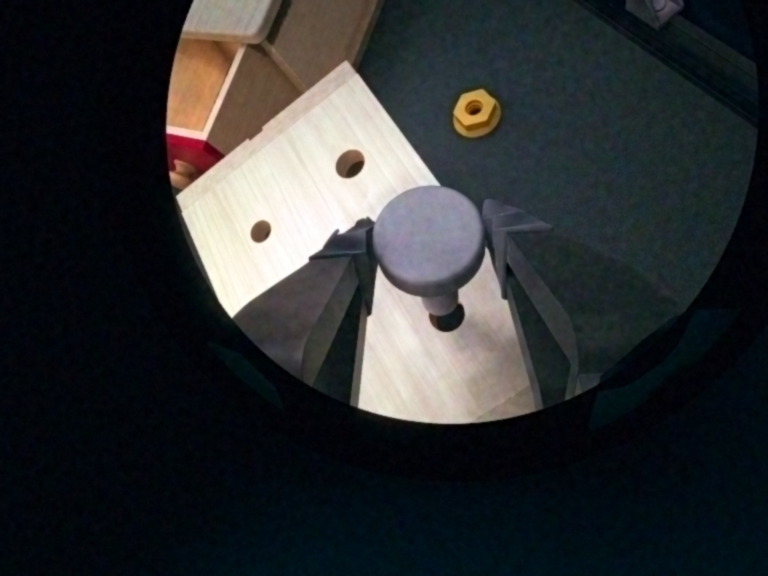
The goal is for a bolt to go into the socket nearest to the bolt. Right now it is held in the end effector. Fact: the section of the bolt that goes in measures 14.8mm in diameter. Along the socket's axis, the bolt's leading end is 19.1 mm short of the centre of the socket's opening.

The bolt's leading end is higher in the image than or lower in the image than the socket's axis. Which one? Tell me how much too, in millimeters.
2.0 mm higher
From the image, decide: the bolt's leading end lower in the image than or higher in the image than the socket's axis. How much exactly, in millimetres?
2.0 mm higher
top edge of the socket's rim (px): (446, 296)
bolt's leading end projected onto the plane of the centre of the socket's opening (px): (451, 309)
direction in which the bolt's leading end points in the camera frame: [0.17, 0.38, 0.91]
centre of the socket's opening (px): (446, 314)
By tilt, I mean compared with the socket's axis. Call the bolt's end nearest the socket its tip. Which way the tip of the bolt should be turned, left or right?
It should be turned to the right.
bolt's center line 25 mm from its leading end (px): (435, 273)
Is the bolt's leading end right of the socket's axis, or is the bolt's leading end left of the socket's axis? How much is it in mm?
2.1 mm right
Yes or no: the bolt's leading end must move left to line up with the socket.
yes
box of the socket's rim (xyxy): [429, 296, 464, 331]
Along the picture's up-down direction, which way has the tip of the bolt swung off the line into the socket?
Downward
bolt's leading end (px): (440, 298)
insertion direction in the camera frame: [0.35, 0.25, 0.90]
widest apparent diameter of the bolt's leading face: 37 px
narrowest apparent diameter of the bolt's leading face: 34 px
